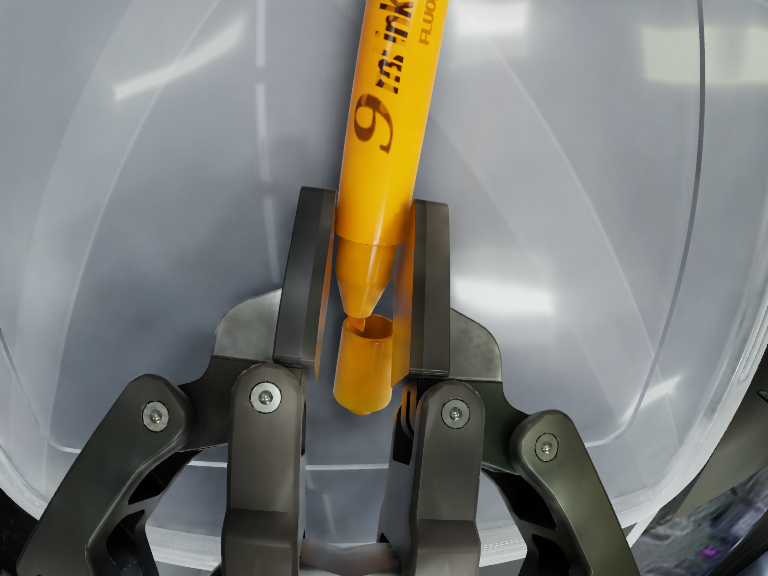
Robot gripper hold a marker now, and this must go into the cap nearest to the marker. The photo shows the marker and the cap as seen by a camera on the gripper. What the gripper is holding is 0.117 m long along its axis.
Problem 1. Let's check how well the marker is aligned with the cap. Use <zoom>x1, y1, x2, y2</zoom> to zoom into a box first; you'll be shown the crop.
<zoom>260, 180, 460, 380</zoom>
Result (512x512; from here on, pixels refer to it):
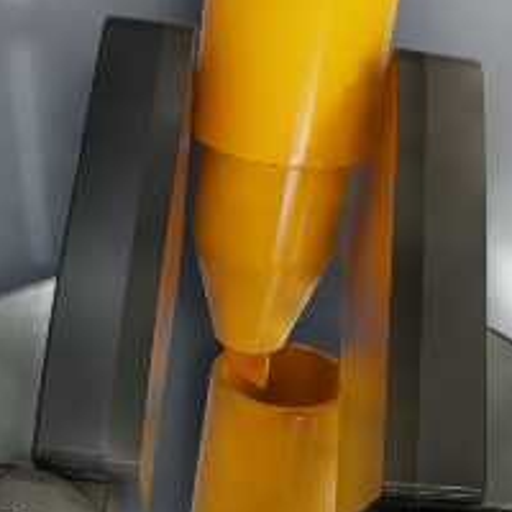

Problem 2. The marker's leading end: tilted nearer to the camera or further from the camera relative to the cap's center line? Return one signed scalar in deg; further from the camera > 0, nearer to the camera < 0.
0

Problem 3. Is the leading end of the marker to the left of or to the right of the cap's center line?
Left

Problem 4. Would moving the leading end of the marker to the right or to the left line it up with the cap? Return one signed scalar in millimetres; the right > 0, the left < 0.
3.7

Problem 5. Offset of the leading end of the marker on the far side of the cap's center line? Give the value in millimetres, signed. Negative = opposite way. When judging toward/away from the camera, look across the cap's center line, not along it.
-6.3

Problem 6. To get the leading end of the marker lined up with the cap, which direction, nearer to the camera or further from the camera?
Further

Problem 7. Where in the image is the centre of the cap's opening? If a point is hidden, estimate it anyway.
(284, 374)

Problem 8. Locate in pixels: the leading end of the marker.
(248, 381)

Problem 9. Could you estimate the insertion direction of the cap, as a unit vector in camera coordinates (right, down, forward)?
[-0.13, 0.91, 0.40]

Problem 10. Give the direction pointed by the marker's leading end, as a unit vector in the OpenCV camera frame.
[-0.16, 0.90, 0.40]

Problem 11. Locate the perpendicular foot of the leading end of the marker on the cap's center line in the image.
(286, 356)

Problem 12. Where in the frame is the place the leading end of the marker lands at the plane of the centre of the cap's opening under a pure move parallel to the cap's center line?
(246, 399)
